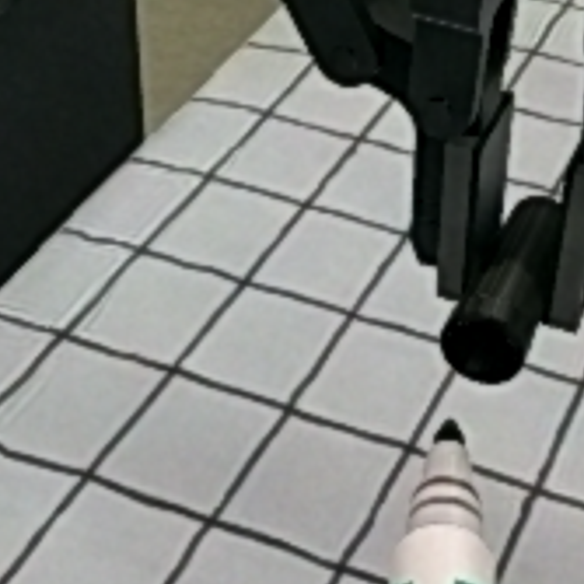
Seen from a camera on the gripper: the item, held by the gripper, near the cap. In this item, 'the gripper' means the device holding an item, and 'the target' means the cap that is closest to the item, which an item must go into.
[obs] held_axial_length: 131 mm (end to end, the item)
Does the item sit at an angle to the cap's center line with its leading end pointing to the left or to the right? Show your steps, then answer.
Leading end at (450, 420)
30 mm back along its center line: (443, 556)
If it were straight, that would be at (391, 543)
The difference has a component of 52.5 px to the right
At about 6.46 px/mm, that's 52.5 / 6.46 = 8.1 mm
Its tail end leans asin(8.1 / 30) = 16° that way, so its leading end points to the left
So: Left

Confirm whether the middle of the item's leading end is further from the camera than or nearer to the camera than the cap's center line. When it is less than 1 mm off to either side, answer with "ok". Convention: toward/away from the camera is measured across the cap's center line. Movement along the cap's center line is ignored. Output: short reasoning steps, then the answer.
Leading end at (450, 420), cap at (480, 351)
Gap along the axis ≈ 17.3 mm
Pushed straight in, it lands at (479, 359)
Its miss has a component of 8.5 px further from the camera
Scale that way ≈ 4.13 px/mm
Offset = 8.5 / 4.13 = 2.1 mm
So: Further

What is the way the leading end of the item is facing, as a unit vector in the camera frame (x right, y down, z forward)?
[0.05, -0.61, 0.79]

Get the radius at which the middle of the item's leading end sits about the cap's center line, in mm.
2.1
